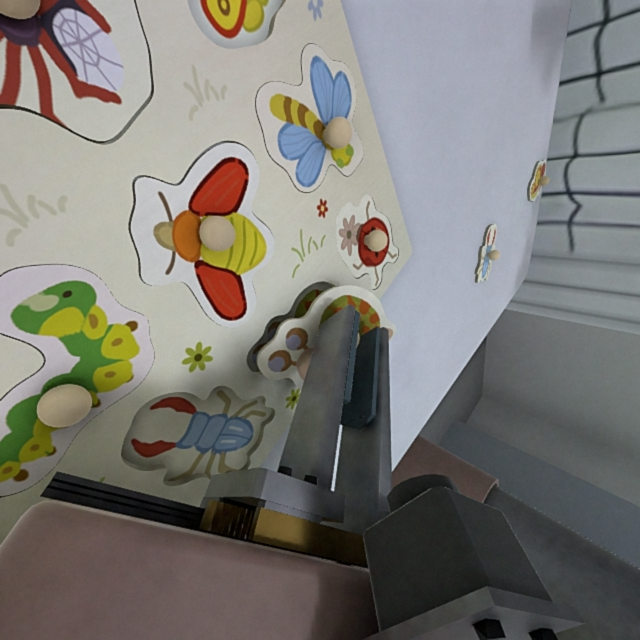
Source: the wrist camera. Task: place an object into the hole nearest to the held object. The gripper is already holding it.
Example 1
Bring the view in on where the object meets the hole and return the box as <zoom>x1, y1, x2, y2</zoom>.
<zoom>190, 200, 460, 470</zoom>
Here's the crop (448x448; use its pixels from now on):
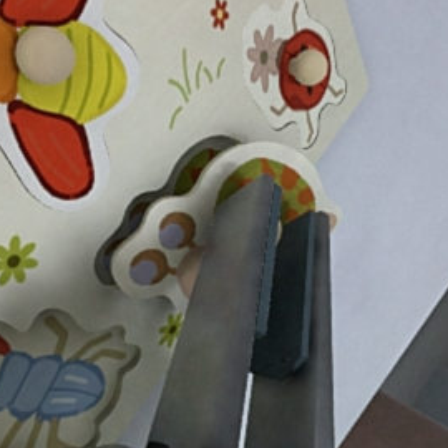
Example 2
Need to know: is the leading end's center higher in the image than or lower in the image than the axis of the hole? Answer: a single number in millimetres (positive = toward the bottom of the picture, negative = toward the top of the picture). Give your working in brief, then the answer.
Leading end at (231, 237), hole at (193, 225)
Gap along the axis ≈ 17.8 mm
Pushed straight in, it lands at (194, 221)
Its miss has a component of 3.5 px toward the top of the picture
Scale that way ≈ 2.97 px/mm
Offset = 3.5 / 2.97 = 1.2 mm
Final answer: -1.2
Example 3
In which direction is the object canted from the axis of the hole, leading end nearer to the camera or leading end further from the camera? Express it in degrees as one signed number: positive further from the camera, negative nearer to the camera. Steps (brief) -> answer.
If it were straight, the object would be seen about 50° from end-on
It's seen about 26° from end-on
Its tail end leans 50 - 26 = 24° nearer to the camera, so its leading end points further from the camera
Final answer: 24
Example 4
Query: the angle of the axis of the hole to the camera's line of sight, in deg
45 degrees
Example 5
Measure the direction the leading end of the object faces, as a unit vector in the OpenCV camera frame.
[-0.34, -0.15, 0.93]
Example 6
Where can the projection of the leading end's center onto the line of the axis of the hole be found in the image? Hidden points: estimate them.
(231, 241)
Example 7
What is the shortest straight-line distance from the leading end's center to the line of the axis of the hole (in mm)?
1.3 mm
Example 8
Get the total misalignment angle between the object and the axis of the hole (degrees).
25 degrees
